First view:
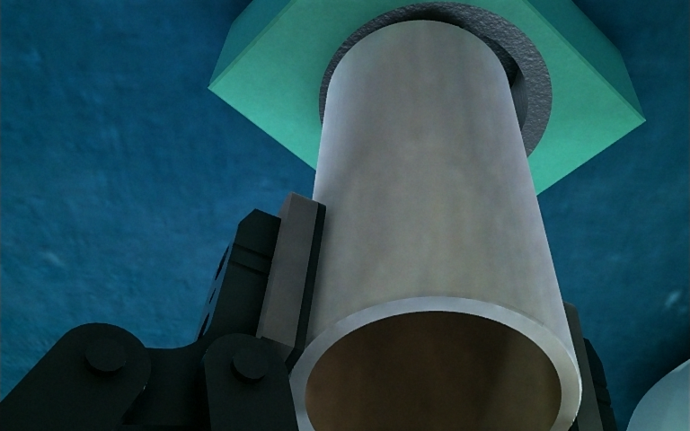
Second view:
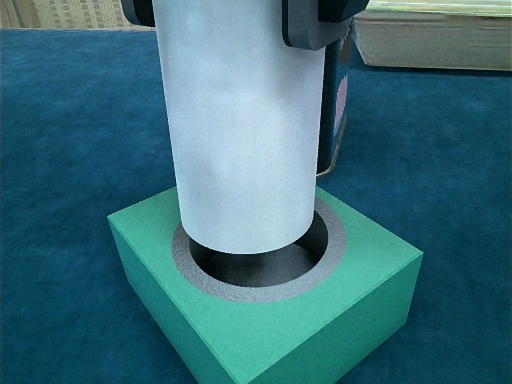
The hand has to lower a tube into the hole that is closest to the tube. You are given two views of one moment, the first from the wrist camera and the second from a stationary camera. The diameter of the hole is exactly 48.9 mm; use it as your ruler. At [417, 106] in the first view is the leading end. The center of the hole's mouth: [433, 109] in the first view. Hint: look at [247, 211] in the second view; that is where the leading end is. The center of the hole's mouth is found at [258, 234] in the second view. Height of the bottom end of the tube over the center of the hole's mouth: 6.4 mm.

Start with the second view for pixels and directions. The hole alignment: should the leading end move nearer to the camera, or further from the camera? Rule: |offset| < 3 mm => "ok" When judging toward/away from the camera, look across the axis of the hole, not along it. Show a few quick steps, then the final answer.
The second view: leading end at [247, 211], hole at [258, 234]
The first view: leading end at [417, 106], hole at [433, 109]
Let g be the gap along the axis, d the offset away from the second view's camera, and s the offset to the right in the second view
s ≈ -3.3 mm
In the second view it looks 8.4 mm out along the axis: 0.75 g + 0.67 d + 0.01 s = 8.4
In the first view it looks -0.8 mm out along the axis: 0.54 g - 0.83 d - 0.12 s = -0.8
Solving: g = 6.3 mm, d = 5.5 mm
Final answer: nearer
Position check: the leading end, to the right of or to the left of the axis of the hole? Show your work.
Leading end at [247, 211], hole at [258, 234]
Gap along the axis ≈ 6.4 mm
Pushed straight in, it lands at [248, 224]
Its miss has a component of 9.3 px to the left
Scale that way ≈ 2.8 px/mm
Offset = 9.3 / 2.8 = 3.3 mm
Final answer: left
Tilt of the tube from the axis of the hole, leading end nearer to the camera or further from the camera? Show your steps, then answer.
If it were straight, the tube would be seen about 51° from end-on
It's seen about 55° from end-on
Its rear end leans 55 - 51 = 4° further from the camera, so its leading end points nearer to the camera
Final answer: nearer
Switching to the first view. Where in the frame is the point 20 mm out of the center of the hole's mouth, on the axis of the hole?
[434, 154]
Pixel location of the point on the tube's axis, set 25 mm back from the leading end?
[419, 159]
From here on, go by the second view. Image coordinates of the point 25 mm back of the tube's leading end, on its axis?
[245, 147]
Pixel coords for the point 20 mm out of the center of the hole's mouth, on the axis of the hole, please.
[255, 188]
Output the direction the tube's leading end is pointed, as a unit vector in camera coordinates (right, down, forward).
[0.01, 0.84, 0.54]
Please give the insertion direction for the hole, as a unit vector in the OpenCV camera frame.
[0.05, 0.81, 0.59]
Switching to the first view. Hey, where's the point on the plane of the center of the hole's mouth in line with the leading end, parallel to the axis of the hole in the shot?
[417, 93]
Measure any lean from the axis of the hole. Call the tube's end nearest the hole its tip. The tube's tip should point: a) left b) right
b
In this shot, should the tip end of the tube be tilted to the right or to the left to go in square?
It should be tilted to the right.
